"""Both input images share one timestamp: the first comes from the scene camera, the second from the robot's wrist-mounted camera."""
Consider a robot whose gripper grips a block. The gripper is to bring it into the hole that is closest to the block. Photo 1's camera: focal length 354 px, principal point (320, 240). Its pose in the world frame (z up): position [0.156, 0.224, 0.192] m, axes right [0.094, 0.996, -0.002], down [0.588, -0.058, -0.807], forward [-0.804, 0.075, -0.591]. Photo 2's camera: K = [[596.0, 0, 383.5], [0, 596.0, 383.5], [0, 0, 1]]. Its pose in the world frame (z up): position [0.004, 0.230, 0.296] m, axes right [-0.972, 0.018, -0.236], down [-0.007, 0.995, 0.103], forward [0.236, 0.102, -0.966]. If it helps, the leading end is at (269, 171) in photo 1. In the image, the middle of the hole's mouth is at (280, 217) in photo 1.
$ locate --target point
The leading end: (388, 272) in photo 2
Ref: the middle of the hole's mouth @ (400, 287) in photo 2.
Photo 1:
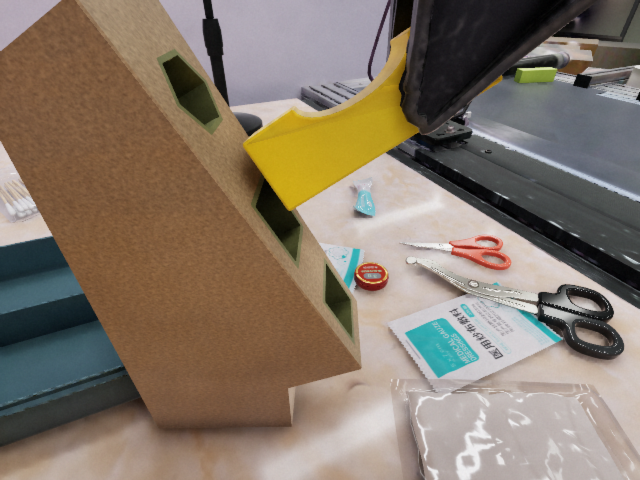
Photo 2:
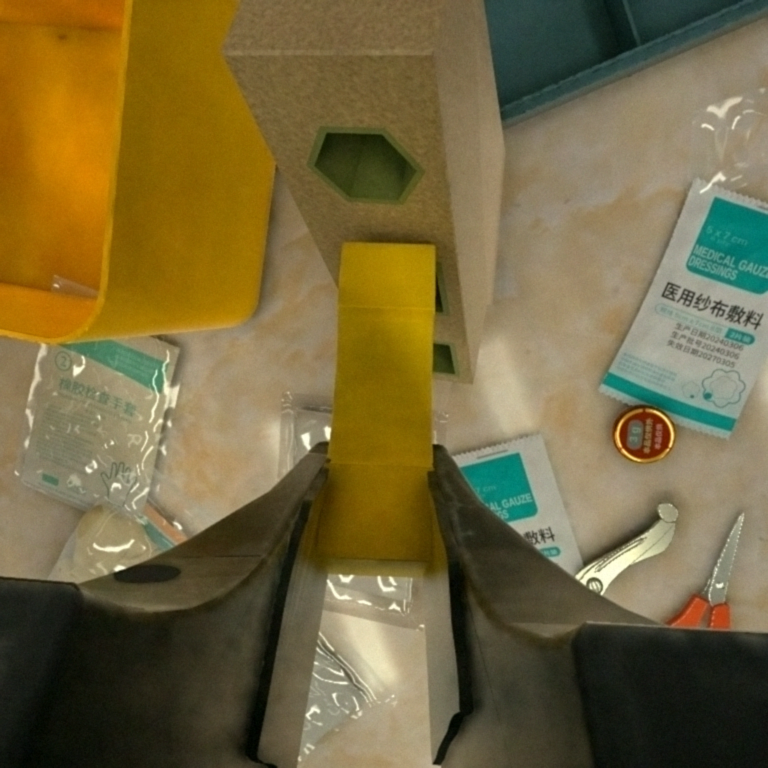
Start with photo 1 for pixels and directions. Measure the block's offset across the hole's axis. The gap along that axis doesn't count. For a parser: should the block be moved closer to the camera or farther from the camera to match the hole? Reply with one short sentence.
It should be moved farther from the camera.
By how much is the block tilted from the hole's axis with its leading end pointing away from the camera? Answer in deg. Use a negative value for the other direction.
-8
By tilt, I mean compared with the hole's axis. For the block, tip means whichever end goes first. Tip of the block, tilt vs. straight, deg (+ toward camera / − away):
8°
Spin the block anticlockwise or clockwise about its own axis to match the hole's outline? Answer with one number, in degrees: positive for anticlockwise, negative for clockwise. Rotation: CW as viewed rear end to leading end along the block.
10
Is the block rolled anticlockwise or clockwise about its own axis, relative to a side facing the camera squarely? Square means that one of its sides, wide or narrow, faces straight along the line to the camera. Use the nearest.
anticlockwise
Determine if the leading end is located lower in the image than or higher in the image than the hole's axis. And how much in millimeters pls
higher, 16.5 mm
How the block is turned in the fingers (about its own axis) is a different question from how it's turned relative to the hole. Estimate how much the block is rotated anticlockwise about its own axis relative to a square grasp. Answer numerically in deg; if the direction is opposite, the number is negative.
0
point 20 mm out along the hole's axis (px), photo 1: (327, 196)
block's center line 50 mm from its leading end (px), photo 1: (395, 89)
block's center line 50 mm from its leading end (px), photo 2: (380, 451)
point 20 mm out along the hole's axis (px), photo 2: (386, 347)
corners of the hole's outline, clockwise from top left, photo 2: (352, 258), (434, 265), (443, 312), (371, 305)
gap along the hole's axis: 5.9 mm
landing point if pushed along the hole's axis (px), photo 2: (393, 253)
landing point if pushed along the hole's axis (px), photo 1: (255, 178)
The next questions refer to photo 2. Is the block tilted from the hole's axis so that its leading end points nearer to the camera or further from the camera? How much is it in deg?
further, 6°
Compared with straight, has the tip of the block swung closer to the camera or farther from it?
farther
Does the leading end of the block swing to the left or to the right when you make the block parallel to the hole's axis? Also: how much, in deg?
right, 9°
